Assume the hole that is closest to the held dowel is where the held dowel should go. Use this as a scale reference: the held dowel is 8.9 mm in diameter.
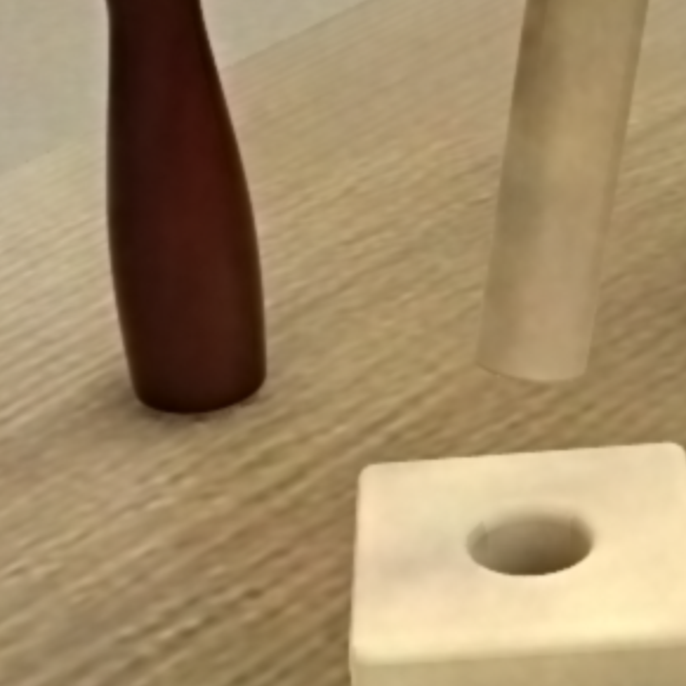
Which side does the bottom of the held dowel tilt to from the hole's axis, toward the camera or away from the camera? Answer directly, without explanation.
toward
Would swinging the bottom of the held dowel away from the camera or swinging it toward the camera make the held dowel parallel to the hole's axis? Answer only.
away
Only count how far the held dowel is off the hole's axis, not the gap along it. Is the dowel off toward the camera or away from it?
away
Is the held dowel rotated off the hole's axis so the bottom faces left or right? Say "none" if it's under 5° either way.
left
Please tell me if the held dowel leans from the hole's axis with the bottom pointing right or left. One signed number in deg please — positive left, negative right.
+10
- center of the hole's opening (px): (529, 537)
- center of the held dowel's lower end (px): (528, 367)
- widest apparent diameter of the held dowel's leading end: 112 px
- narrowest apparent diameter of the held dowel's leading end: 33 px
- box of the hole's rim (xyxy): [466, 505, 593, 570]
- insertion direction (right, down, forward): [0.14, 0.81, 0.57]
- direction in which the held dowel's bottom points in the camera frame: [-0.07, 0.89, 0.46]
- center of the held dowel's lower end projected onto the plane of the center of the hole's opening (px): (533, 511)
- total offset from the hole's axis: 4 mm
